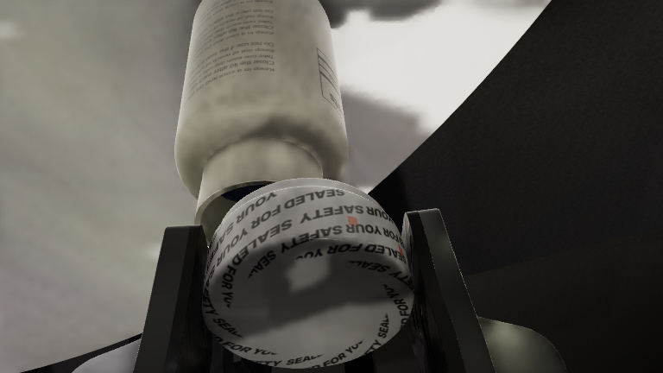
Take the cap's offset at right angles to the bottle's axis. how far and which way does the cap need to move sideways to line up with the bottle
9.3 mm left
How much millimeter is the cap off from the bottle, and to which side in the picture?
9.3 mm to the right
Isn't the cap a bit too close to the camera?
Yes
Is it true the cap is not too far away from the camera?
Yes
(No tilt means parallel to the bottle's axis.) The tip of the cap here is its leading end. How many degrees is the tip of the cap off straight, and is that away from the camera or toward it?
9°, away from the camera
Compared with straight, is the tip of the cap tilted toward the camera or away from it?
The tip is tilted 9° away from the camera.
